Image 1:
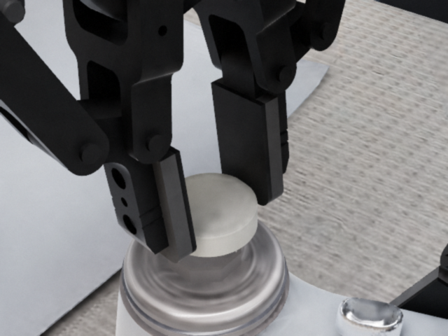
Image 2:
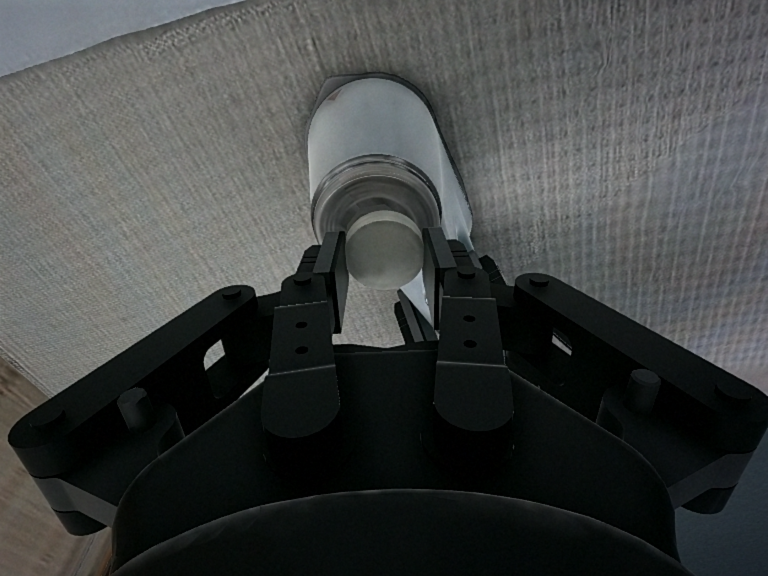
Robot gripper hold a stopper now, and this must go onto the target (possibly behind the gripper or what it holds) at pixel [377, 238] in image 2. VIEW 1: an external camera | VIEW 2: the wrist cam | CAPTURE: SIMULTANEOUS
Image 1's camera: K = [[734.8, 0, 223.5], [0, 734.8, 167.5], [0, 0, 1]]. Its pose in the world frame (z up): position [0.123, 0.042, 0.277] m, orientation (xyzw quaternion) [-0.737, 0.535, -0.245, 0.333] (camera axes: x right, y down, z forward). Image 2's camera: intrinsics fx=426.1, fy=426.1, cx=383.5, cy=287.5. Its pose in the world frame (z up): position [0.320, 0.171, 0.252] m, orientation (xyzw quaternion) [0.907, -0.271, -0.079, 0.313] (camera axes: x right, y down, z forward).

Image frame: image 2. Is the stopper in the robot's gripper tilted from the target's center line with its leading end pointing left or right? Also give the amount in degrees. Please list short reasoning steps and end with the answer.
Leading end at (384, 246)
10 mm back along its center line: (384, 259)
If it were straight, that would be at (384, 261)
The difference has a component of 0.1 px left
At about 2.72 px/mm, that's 0.1 / 2.72 = 0.0 mm
Its rear end leans asin(0.0 / 10) = 0° that way
Answer: 0°
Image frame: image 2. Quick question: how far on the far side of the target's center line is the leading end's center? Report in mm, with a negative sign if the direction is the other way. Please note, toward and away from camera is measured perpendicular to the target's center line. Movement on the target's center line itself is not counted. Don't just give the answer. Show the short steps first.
Image 2: leading end at (384, 246), target at (377, 238)
Image 1: leading end at (209, 222), target at (204, 242)
Let g be the gap along the axis, d the offset away from image 2's camera, and s the offset to the right in image 2
s ≈ 2.7 mm
In image 2 it looks 3.3 mm out along the axis: 0.51 g + 0.86 d - 0.01 s = 3.3
In image 1 it looks 6.4 mm out along the axis: 0.68 g - 0.57 d + 0.46 s = 6.4
Solving: g = 7.2 mm, d = -0.4 mm
Answer: -0.4
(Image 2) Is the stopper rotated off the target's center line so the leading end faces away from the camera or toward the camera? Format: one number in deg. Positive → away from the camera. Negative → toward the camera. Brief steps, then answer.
Leading end at (384, 246)
10 mm back along its center line: (384, 259)
If it were straight, that would be at (384, 261)
The difference has a component of 1.3 px toward the camera
At about 2.26 px/mm, that's 1.3 / 2.26 = 0.6 mm
Its rear end leans asin(0.6 / 10) = 3° that way, so its leading end points away from the camera
Answer: +3
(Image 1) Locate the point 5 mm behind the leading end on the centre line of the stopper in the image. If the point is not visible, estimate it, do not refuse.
(208, 210)
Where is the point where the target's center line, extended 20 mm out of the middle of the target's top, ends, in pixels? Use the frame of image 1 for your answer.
(203, 197)
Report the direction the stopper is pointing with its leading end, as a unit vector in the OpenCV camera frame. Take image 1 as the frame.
[0.04, 0.78, 0.63]
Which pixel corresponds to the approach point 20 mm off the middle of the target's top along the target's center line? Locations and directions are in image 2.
(377, 266)
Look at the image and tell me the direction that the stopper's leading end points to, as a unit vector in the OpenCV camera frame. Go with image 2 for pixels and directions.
[-0.02, -0.56, 0.83]
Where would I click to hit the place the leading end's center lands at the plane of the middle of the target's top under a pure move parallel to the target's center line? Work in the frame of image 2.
(383, 237)
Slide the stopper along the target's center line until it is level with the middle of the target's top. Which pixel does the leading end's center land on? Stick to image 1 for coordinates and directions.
(209, 238)
